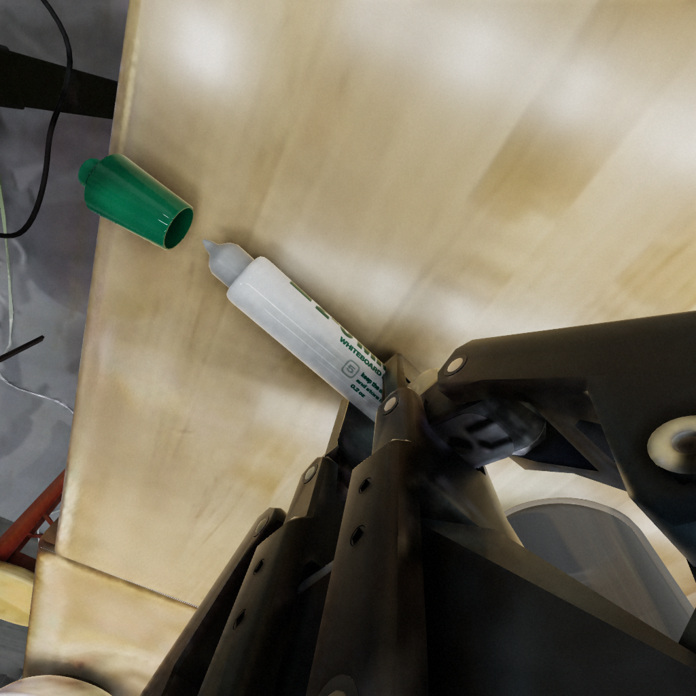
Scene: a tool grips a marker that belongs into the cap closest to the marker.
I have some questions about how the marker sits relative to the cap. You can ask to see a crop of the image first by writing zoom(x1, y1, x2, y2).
zoom(160, 140, 390, 370)
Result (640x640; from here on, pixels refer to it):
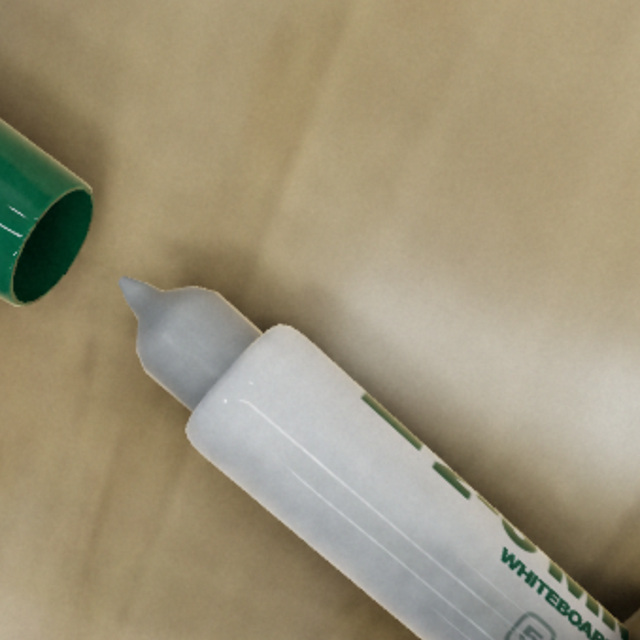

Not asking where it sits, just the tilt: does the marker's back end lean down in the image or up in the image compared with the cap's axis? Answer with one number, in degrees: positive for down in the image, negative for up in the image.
9

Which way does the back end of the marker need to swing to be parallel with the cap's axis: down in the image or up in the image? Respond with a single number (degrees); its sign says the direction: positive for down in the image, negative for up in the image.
-9

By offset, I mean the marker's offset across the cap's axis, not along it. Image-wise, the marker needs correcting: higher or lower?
Lower

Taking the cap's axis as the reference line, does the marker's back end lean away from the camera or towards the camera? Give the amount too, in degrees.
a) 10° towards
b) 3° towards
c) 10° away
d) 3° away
d

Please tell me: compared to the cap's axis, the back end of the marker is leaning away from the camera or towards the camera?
away

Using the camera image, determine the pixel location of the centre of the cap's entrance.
(54, 247)

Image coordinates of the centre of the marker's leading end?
(121, 279)

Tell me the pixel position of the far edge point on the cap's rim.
(74, 259)

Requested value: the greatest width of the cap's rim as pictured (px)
128 px

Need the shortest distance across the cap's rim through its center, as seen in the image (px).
51 px

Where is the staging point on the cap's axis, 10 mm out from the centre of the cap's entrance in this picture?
(139, 301)

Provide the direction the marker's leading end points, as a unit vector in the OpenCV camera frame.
[-0.72, -0.64, -0.25]

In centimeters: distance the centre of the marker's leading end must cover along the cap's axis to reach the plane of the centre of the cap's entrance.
0.73 cm

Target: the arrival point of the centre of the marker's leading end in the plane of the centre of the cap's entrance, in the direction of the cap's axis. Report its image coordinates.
(58, 239)

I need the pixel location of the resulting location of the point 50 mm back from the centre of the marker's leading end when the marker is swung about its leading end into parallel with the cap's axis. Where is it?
(506, 525)
